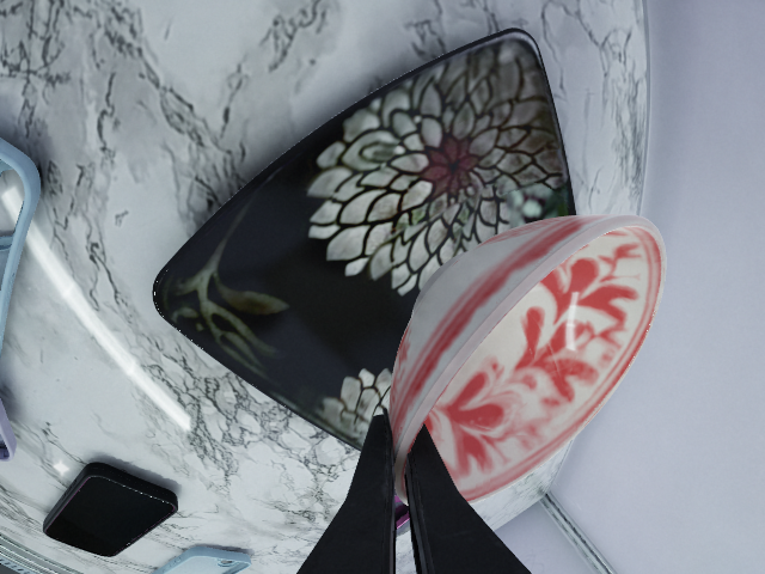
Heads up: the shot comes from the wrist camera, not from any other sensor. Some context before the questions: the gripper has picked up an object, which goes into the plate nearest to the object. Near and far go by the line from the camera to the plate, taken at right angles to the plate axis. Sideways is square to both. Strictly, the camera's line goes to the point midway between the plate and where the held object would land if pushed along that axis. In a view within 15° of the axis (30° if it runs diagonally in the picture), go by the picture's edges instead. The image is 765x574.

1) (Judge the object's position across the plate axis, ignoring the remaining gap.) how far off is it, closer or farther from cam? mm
closer, 15 mm
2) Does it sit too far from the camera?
No.
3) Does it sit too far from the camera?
No.
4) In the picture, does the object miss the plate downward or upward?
It misses upward in the picture.
